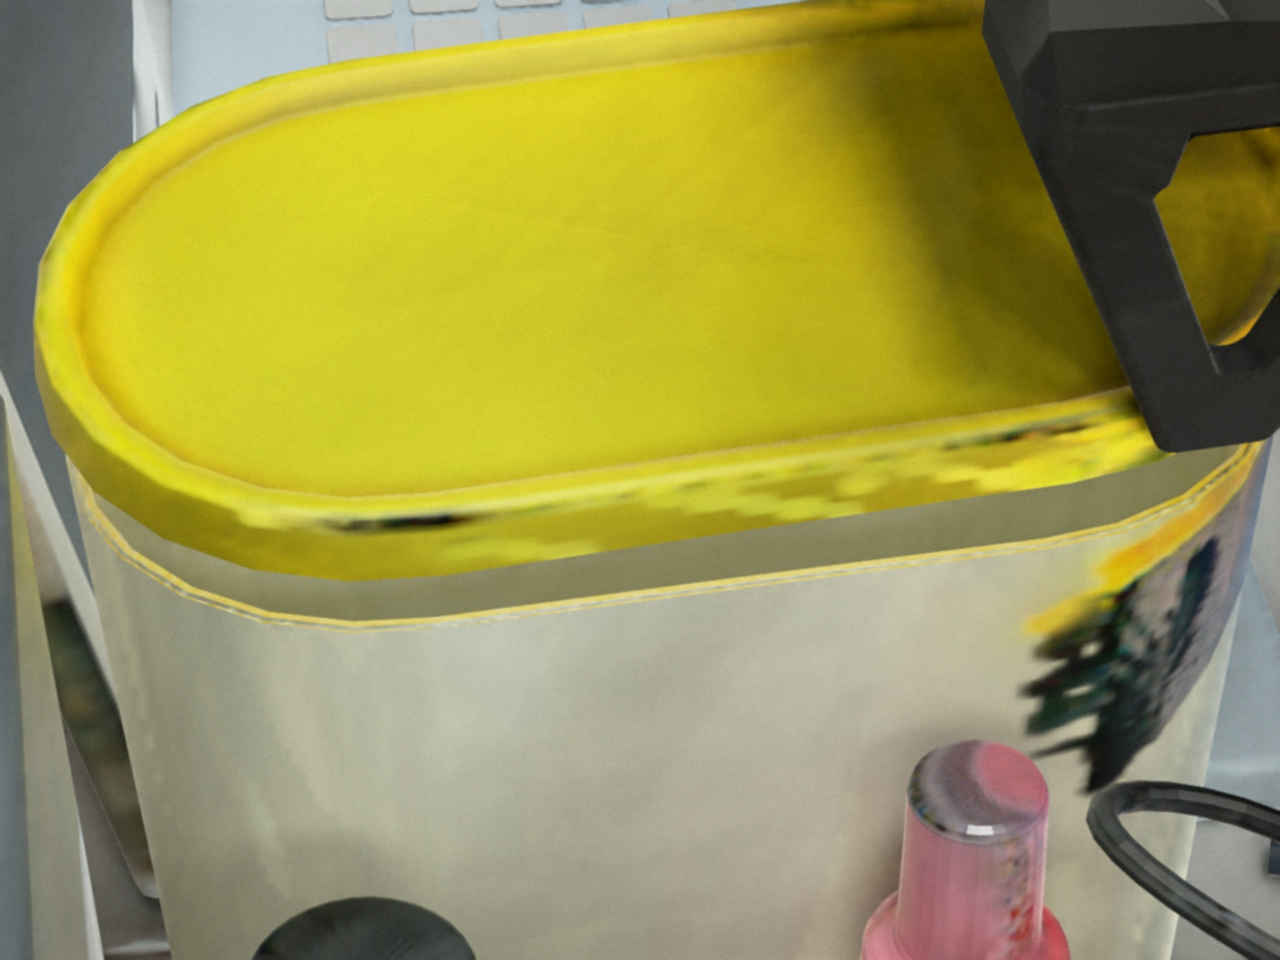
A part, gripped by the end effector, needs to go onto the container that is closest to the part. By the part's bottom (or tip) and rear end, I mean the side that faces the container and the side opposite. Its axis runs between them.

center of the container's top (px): (679, 381)
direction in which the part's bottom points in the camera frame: [0.01, 0.70, 0.71]
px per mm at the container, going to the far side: 4.7

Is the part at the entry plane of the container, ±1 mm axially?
no
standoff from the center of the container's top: 15 mm
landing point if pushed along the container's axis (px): (686, 385)
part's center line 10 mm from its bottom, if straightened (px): (686, 229)

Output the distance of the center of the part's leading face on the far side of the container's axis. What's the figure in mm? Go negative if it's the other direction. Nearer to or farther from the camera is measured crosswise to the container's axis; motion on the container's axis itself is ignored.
-1

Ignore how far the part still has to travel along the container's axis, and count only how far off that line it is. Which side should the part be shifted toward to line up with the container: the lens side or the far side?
the far side

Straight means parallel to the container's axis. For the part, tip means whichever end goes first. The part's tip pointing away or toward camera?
away
